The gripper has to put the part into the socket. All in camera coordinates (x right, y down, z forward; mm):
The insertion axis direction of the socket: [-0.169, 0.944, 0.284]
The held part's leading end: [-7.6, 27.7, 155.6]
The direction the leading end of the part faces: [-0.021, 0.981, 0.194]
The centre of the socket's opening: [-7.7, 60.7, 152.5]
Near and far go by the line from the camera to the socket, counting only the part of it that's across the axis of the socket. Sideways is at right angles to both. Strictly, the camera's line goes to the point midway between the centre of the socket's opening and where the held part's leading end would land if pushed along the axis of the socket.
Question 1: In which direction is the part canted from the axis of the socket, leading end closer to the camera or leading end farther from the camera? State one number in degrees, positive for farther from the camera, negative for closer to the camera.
-5.1
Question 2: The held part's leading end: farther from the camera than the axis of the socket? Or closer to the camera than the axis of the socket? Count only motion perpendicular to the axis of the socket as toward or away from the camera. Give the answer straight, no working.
farther
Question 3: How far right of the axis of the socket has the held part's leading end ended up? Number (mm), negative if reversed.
-6
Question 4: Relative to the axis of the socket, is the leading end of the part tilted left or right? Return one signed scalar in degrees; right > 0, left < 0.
8.8
